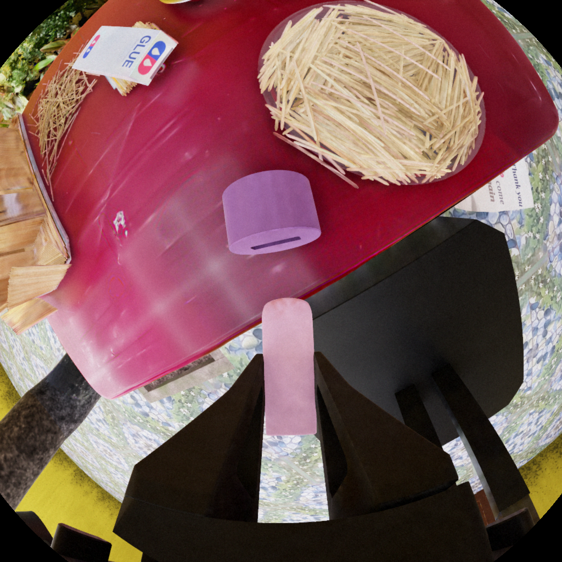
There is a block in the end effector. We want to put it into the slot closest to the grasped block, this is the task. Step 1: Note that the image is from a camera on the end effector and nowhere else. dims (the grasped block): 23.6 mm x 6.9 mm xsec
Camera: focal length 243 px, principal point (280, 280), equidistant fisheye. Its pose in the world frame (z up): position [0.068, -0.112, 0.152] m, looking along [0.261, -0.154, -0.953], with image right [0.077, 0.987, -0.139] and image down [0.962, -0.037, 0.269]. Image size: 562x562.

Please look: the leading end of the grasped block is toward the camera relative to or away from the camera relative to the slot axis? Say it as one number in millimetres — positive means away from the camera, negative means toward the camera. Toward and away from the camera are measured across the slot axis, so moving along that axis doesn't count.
+3
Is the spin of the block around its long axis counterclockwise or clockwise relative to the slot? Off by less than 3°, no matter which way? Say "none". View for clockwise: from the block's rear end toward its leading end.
Clockwise
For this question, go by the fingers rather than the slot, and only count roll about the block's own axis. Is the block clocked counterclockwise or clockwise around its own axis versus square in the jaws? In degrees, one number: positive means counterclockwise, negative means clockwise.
+1
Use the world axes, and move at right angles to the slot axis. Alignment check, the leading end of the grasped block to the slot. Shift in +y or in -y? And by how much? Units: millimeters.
0 mm
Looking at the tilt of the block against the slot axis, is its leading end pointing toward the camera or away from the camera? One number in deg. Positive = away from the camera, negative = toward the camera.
+12
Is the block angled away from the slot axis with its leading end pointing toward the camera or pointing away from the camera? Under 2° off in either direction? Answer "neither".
Away
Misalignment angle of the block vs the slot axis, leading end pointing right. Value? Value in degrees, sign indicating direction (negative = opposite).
+8
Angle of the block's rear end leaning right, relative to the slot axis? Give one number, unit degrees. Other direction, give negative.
-8
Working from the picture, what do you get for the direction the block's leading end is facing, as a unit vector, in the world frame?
[-0.86, -0.04, -0.51]
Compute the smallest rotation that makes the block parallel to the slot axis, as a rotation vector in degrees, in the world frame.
[-4, 13, 5]
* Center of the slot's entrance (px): (275, 243)
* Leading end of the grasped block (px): (286, 298)
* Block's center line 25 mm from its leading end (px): (288, 350)
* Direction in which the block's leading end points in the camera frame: [-0.04, -0.96, 0.27]
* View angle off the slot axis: 77°
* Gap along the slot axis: 27 mm
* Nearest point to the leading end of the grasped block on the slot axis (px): (285, 298)
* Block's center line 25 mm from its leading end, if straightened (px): (295, 348)
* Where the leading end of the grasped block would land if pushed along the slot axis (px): (276, 244)
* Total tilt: 15°
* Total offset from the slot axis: 3 mm
